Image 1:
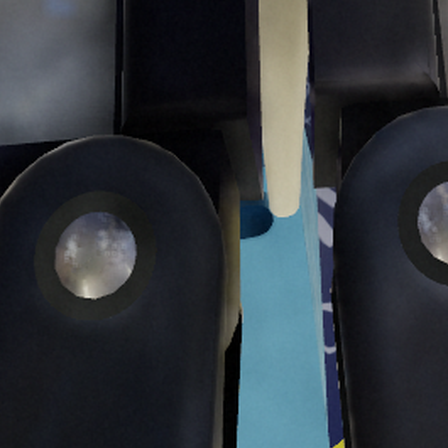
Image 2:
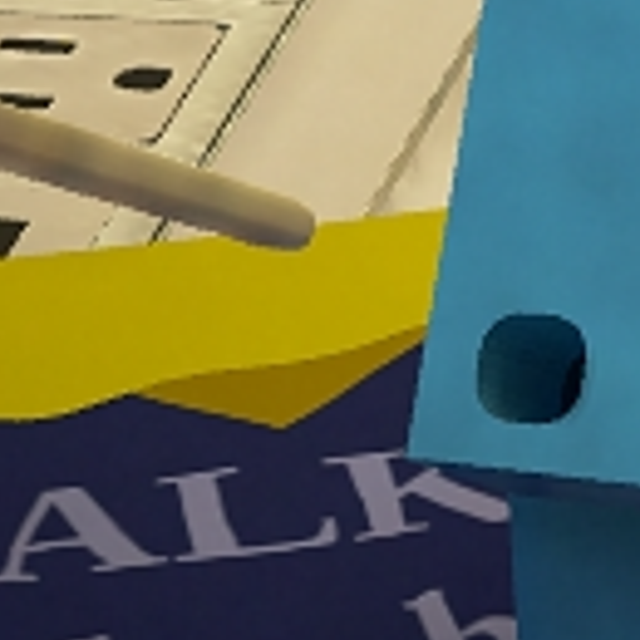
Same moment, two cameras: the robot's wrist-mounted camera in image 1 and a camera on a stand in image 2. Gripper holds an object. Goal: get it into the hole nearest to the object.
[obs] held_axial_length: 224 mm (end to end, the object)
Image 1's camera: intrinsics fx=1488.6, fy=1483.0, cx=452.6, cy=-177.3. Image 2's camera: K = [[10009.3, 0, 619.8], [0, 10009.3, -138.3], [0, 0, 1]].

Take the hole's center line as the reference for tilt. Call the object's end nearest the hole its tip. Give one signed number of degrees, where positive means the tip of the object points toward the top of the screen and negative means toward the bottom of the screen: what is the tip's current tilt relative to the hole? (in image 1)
-2
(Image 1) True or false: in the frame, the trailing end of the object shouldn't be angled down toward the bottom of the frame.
False
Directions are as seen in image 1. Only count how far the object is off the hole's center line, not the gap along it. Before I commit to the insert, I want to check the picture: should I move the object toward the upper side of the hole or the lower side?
Move it toward the upper side in the picture.
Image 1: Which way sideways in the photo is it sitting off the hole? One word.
right
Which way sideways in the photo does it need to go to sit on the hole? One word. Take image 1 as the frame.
left
